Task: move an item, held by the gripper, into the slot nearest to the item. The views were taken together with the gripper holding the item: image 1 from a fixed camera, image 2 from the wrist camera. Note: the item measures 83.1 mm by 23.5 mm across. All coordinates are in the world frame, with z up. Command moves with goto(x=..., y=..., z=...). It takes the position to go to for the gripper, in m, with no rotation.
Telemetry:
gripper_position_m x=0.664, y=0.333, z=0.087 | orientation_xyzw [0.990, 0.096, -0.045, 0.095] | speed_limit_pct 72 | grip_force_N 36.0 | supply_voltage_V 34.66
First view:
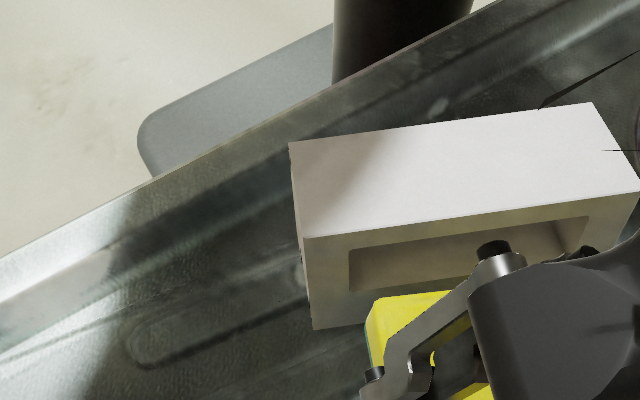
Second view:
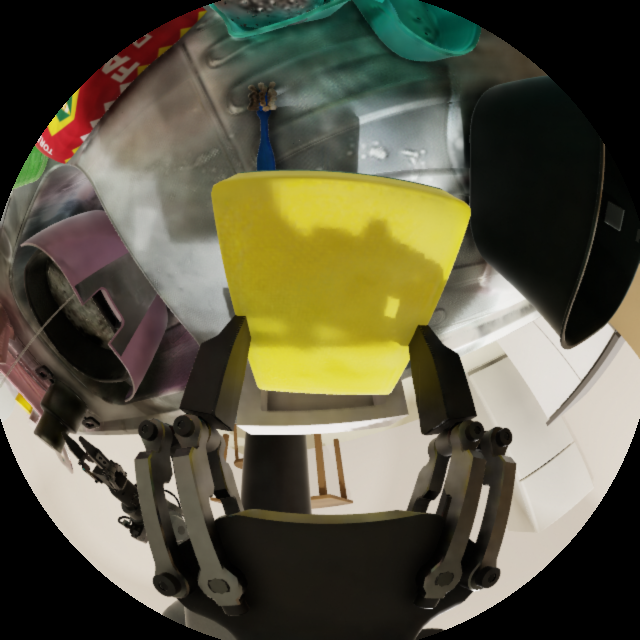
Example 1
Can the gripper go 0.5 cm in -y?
goto(x=0.664, y=0.328, z=0.087)

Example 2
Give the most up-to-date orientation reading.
[0.990, 0.096, -0.045, 0.095]
